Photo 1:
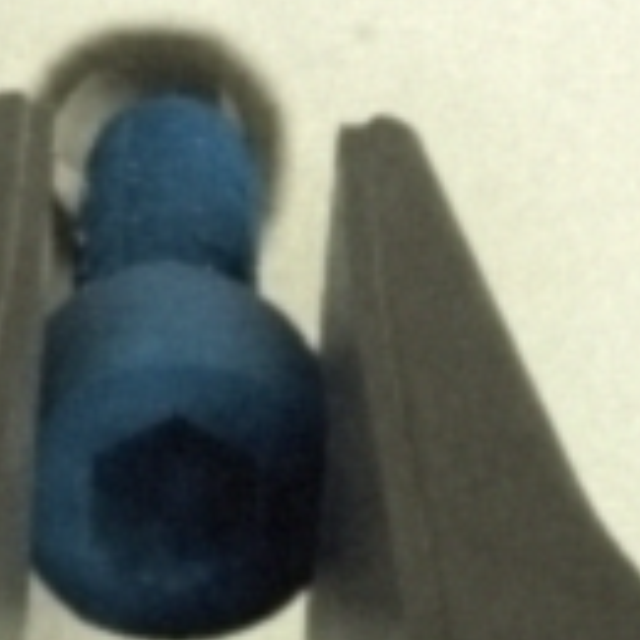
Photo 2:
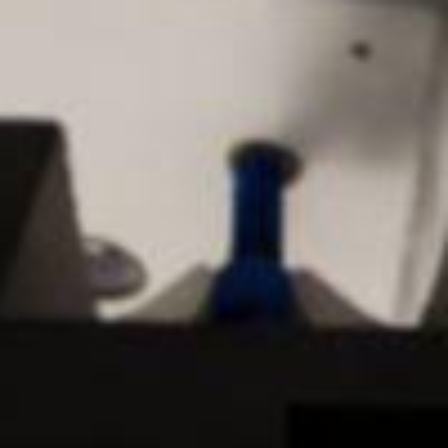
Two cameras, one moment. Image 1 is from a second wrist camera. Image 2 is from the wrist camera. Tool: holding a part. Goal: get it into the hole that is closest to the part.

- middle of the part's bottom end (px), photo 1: (171, 177)
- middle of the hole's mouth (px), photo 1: (151, 160)
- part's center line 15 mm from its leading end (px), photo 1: (172, 342)
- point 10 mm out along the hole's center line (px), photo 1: (177, 231)
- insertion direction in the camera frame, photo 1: [-0.14, -0.32, 0.94]
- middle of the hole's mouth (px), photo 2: (264, 165)
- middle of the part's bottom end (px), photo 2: (258, 172)
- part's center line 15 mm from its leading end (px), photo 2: (255, 253)
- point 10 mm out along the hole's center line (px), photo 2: (255, 223)
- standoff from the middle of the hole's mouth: 2 mm
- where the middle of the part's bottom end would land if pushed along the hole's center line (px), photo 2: (260, 163)
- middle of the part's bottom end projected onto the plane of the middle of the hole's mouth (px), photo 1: (167, 166)

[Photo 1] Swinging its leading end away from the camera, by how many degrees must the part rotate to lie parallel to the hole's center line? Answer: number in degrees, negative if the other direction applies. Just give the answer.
6.2

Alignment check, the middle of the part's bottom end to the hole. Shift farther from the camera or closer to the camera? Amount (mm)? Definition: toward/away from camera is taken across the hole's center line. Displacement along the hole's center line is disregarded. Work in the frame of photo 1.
1 mm closer

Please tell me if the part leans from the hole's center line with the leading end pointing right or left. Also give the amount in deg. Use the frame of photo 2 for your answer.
5.1° left

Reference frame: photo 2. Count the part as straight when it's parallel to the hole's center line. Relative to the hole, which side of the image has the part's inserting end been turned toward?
Left

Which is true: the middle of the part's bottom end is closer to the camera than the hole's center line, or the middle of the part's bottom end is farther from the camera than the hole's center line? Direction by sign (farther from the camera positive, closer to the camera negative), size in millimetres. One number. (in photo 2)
0
